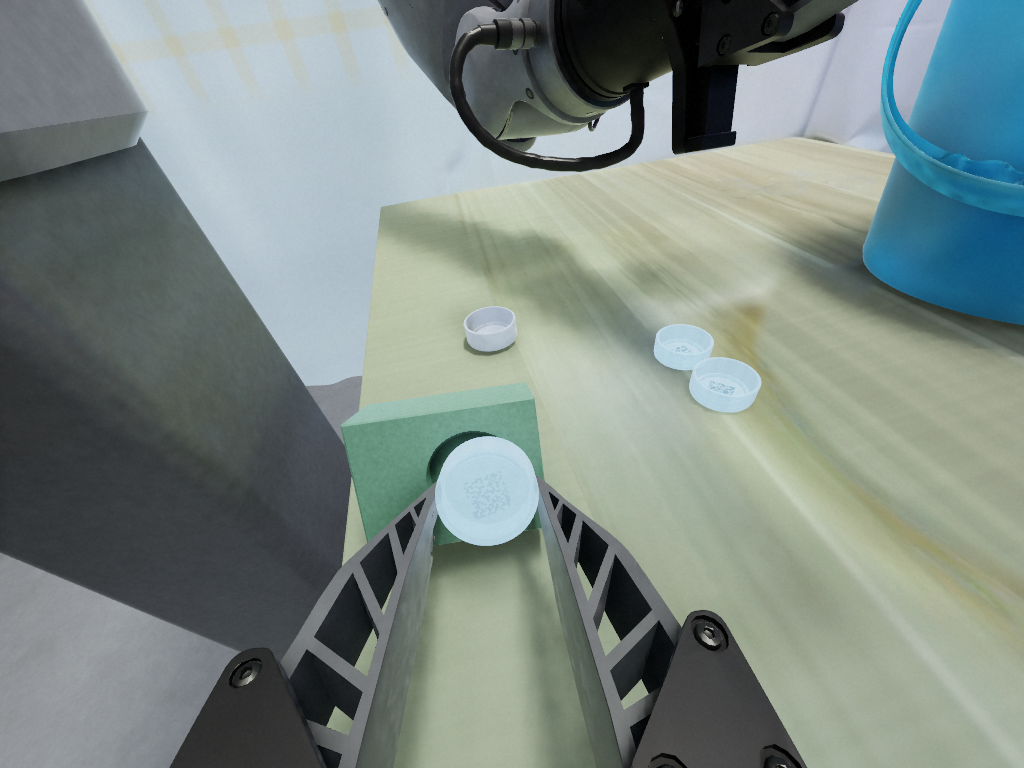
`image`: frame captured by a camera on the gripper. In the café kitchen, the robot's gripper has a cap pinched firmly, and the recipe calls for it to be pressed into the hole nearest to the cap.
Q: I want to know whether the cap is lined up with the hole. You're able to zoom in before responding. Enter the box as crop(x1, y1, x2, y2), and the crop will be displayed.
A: crop(420, 370, 650, 600)
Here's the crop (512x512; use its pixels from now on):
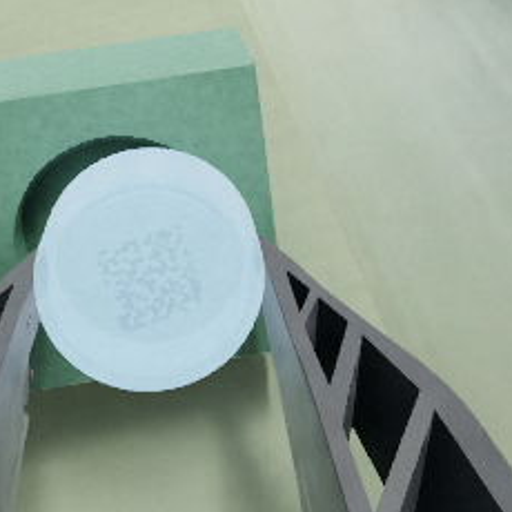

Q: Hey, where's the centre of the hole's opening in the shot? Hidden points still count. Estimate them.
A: (119, 236)

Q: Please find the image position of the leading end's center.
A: (150, 251)

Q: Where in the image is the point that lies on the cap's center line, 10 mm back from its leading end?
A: (149, 278)

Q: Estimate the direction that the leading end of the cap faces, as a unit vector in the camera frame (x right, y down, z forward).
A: [-0.05, -0.12, 0.99]

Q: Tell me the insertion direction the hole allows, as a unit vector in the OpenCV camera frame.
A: [-0.07, -0.18, 0.98]

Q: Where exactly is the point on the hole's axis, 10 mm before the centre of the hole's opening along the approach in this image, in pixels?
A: (117, 265)

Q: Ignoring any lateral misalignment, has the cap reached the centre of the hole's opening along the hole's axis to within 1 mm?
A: No

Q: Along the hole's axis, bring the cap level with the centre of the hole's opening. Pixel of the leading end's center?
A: (150, 236)

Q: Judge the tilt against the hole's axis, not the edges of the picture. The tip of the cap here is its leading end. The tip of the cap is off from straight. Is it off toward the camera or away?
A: away

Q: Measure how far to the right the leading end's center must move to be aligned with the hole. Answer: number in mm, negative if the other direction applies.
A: -4.9
